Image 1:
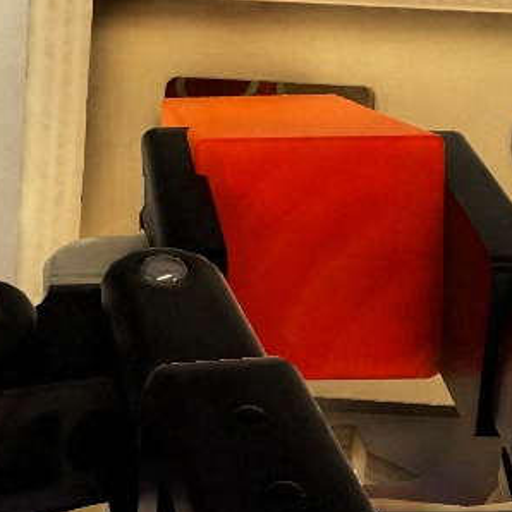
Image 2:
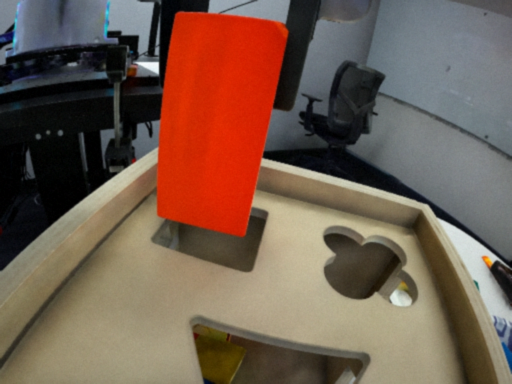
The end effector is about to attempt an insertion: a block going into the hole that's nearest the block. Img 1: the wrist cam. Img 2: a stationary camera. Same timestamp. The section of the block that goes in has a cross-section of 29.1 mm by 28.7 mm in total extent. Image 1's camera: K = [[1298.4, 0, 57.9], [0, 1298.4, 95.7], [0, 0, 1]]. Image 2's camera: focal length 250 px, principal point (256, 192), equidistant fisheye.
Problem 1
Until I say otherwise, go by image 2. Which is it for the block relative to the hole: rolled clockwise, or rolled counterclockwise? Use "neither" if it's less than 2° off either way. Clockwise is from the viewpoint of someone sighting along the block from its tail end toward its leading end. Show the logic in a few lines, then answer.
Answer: Across its leading end, its midline runs from (172, 197) to (249, 215)
Matched to the hole, that would run from (174, 196) to (249, 216)
So it's rolled about 5° counterclockwise
Answer: counterclockwise
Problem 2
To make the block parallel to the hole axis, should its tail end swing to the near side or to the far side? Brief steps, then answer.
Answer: If it were straight, the block would be seen about 55° from end-on
It's seen about 60° from end-on
Its tail end leans 60 - 55 = 5° to the far side, so its leading end points to the near side
Answer: near side
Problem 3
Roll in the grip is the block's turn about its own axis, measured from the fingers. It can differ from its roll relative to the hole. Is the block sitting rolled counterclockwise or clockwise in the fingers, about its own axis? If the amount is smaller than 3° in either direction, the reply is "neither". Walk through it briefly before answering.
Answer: Across its leading end, its midline runs from (172, 197) to (249, 215)
Square in the fingers, that would run from (173, 197) to (249, 215)
So it's rolled about 2° counterclockwise
Answer: neither
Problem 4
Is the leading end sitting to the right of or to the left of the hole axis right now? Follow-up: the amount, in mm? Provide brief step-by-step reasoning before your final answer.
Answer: Leading end at (210, 206), hole at (215, 225)
Gap along the axis ≈ 6.5 mm
Pushed straight in, it lands at (208, 220)
Its miss has a component of 6.8 px left
Scale that way ≈ 2.73 px/mm
Offset = 6.8 / 2.73 = 2.5 mm
Answer: 2.5 mm left
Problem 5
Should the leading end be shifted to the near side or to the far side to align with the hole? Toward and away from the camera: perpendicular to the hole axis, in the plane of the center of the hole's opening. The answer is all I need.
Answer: near side
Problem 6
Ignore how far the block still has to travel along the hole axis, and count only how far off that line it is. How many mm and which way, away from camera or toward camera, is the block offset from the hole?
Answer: 2.2 mm away from the camera.
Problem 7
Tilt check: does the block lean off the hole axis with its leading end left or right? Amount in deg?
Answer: 1° left
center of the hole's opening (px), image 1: (263, 184)
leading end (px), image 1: (251, 184)
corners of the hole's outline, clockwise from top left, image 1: (165, 75), (376, 86), (357, 290), (152, 279)
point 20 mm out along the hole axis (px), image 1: (282, 214)
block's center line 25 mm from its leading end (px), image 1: (274, 209)
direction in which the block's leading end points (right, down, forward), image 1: [0.01, -0.08, 1.00]
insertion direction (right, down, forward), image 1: [0.01, -0.16, 0.99]
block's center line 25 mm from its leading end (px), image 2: (219, 137)
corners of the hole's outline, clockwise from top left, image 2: (190, 190), (269, 211), (251, 273), (148, 240)
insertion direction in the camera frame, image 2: [-0.18, 0.84, 0.51]
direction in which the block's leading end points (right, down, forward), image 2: [-0.18, 0.88, 0.43]
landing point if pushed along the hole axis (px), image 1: (245, 175)
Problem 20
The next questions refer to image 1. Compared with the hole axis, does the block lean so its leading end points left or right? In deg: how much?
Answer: 0°
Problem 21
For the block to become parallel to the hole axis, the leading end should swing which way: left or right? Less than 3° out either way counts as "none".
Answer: none
